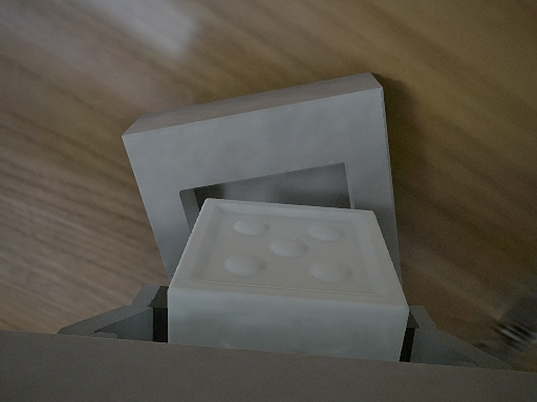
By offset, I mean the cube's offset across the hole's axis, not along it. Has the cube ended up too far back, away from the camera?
Yes

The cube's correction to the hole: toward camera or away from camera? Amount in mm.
Toward camera, 4 mm.

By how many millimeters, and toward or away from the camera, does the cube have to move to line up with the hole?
4 mm toward the camera.

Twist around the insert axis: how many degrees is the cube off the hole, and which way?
14.7°, clockwise

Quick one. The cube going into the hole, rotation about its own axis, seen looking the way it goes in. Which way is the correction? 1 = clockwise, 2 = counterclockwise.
2

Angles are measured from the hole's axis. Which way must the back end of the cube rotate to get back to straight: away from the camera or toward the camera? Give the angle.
Away from the camera, 1.8°

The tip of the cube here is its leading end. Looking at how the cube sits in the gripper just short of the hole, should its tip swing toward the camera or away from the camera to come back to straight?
Its tip should swing 1.8° toward the camera.

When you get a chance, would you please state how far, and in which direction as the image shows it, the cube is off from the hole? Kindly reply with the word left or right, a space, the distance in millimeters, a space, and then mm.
right 2 mm
